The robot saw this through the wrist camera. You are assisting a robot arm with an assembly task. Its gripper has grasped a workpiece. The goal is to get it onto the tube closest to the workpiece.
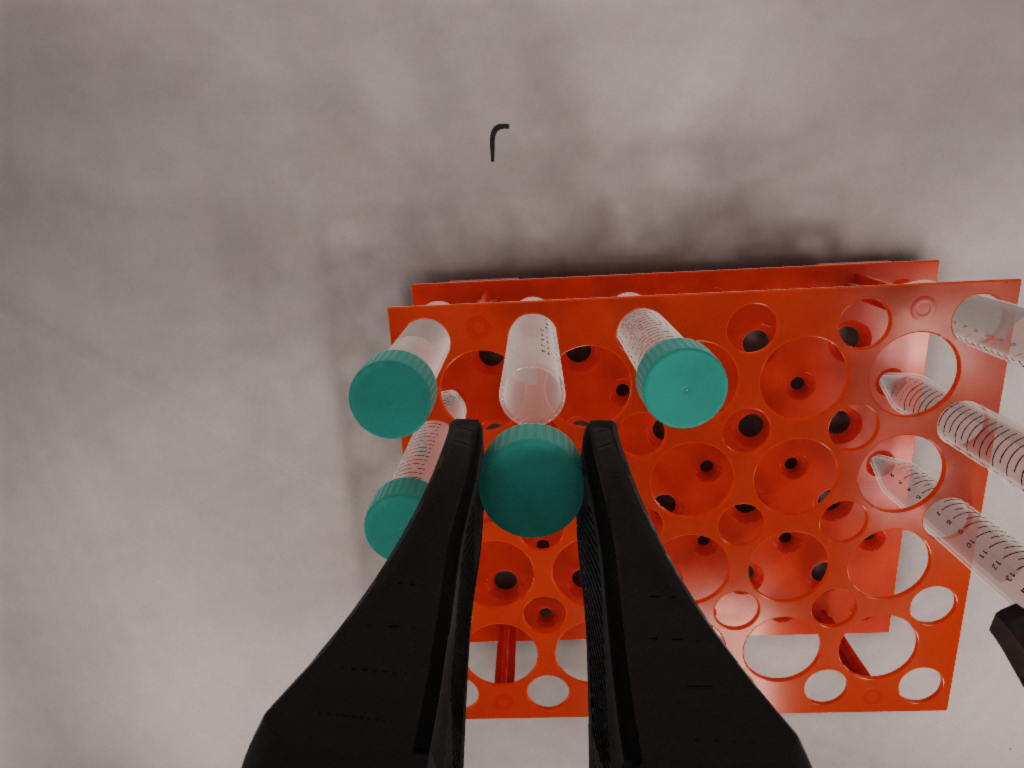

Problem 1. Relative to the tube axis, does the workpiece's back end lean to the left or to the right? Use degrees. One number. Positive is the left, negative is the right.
0
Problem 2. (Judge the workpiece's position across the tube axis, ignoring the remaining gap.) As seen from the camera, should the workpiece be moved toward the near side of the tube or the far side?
near
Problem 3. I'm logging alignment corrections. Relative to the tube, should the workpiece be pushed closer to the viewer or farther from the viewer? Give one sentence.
It should be pushed closer to the viewer.
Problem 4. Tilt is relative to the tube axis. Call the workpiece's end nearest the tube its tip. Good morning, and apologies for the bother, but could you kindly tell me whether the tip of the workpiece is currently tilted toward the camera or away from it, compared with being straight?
Away
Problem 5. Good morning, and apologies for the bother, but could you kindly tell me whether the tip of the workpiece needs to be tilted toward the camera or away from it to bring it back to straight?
Toward
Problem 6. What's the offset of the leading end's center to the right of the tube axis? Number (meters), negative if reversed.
0.000
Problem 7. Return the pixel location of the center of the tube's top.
(532, 395)
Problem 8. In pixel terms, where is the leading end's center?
(532, 470)
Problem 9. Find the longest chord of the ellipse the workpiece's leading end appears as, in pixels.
102
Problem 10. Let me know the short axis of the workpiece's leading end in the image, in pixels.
95
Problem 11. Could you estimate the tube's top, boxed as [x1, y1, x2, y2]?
[498, 363, 565, 426]
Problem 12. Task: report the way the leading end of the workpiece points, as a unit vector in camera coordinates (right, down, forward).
[0.04, -0.24, 0.97]
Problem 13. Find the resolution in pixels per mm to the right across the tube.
4.0
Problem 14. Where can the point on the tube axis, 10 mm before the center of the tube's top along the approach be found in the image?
(532, 408)
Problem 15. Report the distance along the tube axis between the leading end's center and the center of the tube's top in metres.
0.029 m
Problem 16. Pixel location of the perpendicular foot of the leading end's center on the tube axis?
(532, 439)
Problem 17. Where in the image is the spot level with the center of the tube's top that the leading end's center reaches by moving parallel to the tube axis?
(532, 422)
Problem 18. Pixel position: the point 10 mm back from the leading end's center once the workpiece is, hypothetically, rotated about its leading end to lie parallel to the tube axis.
(532, 492)
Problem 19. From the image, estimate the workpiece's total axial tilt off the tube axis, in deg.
3
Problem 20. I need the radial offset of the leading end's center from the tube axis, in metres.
0.007
